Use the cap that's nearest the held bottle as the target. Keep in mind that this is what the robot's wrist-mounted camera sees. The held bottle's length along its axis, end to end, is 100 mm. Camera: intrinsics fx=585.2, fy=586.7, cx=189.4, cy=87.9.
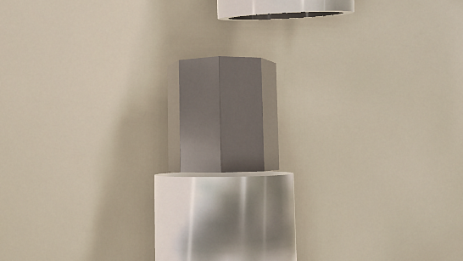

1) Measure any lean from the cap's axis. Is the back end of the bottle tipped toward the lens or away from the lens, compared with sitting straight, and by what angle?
Toward the lens, 10°

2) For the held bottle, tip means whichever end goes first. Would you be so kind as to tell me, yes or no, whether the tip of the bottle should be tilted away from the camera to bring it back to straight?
No

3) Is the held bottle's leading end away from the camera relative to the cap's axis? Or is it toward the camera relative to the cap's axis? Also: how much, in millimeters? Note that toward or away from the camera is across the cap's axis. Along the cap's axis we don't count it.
Hard to tell from this view: somewhere between 8 mm toward and 3 mm away. I'd look again from closer, or from another side.
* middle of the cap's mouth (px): (284, 16)
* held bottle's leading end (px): (221, 64)
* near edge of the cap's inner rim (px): (288, 12)
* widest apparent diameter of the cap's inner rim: 116 px
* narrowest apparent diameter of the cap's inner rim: 6 px
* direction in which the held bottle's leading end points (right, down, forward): [-0.02, -0.99, 0.11]
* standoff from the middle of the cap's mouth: 8 mm
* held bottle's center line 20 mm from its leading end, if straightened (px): (225, 172)
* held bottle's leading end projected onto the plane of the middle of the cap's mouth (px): (219, 18)
